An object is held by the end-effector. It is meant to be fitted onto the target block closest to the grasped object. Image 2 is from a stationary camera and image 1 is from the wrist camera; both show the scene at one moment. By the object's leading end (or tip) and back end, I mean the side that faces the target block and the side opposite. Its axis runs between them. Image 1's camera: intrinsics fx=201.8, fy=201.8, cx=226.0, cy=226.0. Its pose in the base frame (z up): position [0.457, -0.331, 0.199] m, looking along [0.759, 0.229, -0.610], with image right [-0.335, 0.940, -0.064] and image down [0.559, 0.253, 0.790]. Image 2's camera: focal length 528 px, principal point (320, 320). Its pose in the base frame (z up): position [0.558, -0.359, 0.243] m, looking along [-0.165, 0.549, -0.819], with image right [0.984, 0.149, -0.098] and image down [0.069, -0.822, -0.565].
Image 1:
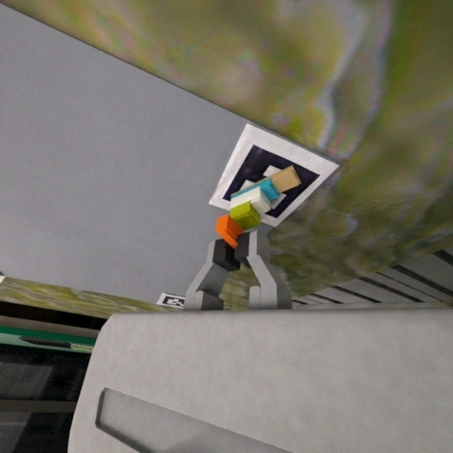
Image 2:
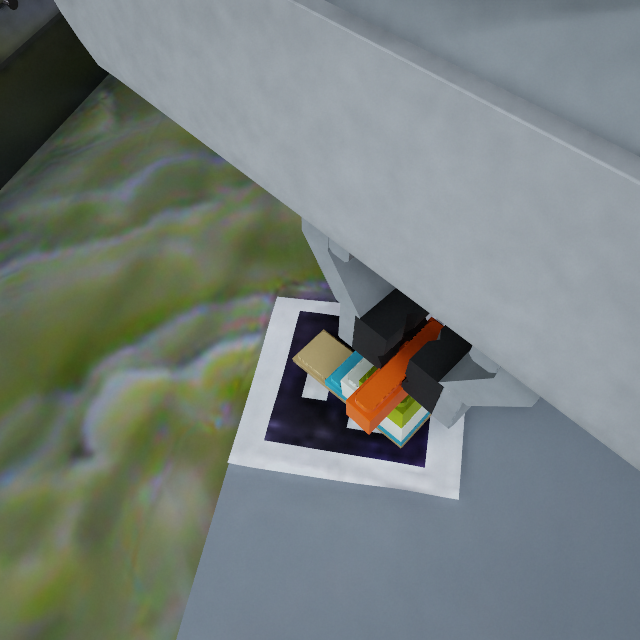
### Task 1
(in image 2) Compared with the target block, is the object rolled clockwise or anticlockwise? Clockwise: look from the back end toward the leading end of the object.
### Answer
clockwise

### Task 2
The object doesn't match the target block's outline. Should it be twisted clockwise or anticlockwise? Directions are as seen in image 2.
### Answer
anticlockwise

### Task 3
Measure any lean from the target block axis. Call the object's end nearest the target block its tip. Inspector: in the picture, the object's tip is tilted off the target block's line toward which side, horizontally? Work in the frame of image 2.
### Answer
Left

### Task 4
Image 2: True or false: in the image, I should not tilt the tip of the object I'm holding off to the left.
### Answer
True

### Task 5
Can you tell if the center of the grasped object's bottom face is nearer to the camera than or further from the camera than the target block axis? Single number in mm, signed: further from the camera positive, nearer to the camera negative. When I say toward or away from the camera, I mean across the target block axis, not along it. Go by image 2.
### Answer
-6.0

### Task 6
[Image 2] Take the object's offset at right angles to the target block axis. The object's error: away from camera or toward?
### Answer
Toward the camera.

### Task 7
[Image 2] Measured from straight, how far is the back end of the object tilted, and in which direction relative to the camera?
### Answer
4.2°, toward the camera

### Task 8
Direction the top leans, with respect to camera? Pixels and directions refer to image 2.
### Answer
Toward the camera.
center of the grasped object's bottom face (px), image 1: (236, 230)
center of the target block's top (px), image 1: (245, 223)
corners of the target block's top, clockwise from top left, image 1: (231, 221), (249, 214), (259, 225), (242, 231)
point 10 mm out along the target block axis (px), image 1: (245, 235)
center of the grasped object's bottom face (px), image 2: (399, 382)
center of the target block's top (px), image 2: (398, 374)
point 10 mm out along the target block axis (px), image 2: (399, 356)
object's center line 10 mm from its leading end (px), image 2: (402, 365)
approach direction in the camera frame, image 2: [0.10, 0.57, 0.82]
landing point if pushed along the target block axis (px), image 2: (398, 394)
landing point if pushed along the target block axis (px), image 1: (237, 221)

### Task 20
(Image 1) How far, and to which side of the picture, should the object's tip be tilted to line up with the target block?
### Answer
4.9° to the left

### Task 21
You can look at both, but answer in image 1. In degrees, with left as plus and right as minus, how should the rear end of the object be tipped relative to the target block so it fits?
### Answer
-4.9°
